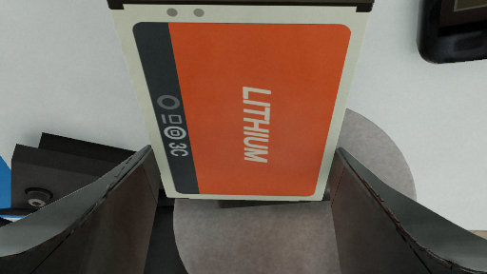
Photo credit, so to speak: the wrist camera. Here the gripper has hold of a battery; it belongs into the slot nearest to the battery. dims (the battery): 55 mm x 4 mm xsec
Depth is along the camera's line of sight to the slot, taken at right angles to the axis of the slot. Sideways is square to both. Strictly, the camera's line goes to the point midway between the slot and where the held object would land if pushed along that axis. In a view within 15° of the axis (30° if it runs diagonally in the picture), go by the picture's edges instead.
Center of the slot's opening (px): (287,197)
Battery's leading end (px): (244,194)
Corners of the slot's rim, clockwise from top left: (214,197), (366,185), (367,197), (213,209)
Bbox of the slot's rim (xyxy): [213, 185, 367, 209]
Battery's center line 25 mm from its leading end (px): (243,156)
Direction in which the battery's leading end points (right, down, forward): [0.01, 0.57, 0.82]
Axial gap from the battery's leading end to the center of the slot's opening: 7.3 mm
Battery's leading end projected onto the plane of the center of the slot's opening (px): (248,203)
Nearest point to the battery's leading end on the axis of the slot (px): (284,189)
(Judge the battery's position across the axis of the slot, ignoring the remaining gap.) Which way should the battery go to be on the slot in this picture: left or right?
right
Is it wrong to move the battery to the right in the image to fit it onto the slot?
No
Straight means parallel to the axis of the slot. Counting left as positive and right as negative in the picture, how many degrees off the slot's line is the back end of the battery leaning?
-13°
